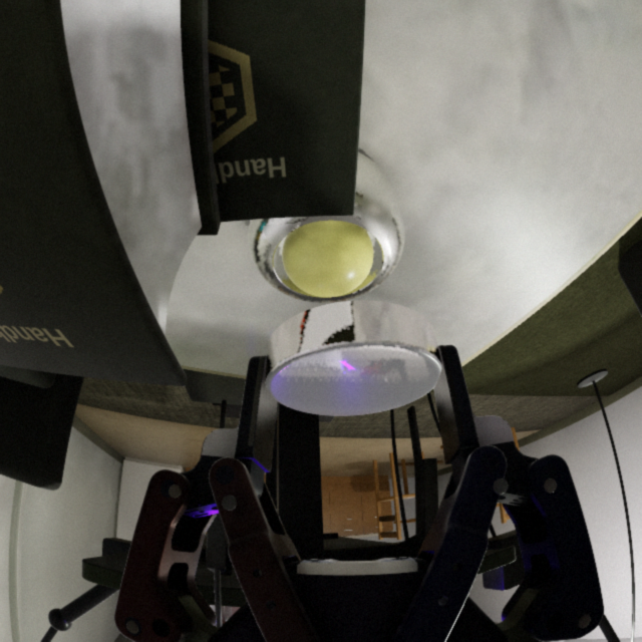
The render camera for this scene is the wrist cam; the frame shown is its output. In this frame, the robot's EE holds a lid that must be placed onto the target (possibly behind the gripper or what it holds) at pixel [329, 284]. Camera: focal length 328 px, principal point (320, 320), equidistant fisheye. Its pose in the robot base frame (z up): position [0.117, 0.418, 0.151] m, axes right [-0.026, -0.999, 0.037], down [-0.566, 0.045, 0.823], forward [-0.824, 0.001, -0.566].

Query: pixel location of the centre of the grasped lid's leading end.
(352, 352)
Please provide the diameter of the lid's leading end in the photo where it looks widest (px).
168
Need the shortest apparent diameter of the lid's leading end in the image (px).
84
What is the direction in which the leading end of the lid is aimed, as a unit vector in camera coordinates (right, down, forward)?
[-0.03, -0.82, 0.57]
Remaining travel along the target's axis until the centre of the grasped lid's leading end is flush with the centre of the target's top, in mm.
32 mm
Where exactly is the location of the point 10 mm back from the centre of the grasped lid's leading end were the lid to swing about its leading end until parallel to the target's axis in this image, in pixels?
(354, 376)
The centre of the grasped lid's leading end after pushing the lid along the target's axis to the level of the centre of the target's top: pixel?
(345, 287)
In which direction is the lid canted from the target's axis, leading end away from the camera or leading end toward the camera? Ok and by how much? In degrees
0.3 degrees away
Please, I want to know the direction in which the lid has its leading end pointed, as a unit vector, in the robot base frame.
[0.00, -0.01, -1.00]
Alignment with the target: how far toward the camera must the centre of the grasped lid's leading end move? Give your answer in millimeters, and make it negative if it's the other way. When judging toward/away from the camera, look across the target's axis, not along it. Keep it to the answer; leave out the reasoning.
+2
